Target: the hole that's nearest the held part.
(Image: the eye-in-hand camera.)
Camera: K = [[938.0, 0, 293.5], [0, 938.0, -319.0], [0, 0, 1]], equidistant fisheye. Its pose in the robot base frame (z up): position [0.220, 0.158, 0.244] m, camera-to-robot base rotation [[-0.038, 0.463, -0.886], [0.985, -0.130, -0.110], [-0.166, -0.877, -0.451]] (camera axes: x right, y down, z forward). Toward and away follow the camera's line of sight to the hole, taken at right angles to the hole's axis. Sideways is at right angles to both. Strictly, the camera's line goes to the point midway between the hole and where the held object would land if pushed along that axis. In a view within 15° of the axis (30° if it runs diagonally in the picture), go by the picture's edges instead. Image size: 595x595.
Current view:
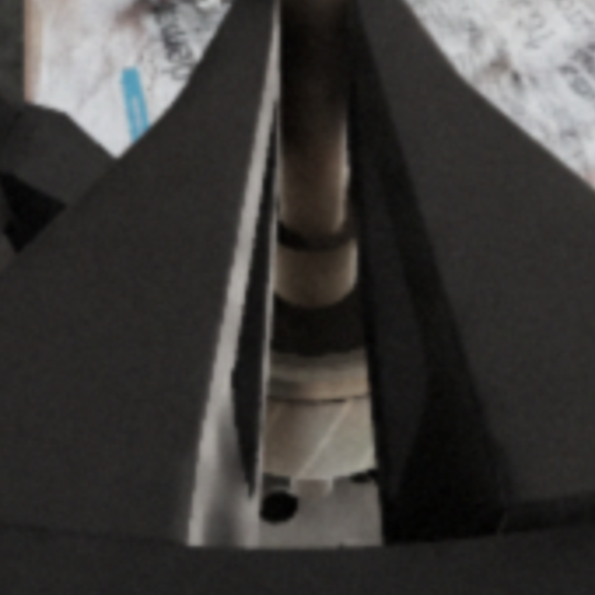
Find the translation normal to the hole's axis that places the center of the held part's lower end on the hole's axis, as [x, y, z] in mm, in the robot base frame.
[3.5, -7.3, 0.0]
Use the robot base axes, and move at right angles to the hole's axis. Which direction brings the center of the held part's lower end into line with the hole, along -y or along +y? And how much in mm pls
7.3 mm -y
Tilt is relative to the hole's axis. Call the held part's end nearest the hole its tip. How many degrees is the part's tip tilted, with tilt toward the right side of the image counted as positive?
-16°
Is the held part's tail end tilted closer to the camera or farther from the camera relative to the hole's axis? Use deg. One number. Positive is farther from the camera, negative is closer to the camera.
+7
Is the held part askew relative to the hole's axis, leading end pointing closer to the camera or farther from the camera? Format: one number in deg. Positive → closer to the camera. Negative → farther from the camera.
+7
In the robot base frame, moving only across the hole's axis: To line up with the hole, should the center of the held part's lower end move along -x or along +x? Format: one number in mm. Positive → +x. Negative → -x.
+3.5
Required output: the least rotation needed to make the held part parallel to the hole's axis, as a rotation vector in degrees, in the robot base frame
[8, 15, 0]
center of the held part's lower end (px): [311, 483]
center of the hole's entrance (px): [276, 504]
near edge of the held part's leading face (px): [324, 496]
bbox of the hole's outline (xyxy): [255, 486, 297, 523]
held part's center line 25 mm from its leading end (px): [312, 419]
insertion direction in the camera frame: [0.17, 0.88, 0.45]
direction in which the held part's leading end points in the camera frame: [0.01, 0.98, 0.21]
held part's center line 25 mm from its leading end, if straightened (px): [288, 451]
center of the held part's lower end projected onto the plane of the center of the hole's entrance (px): [315, 488]
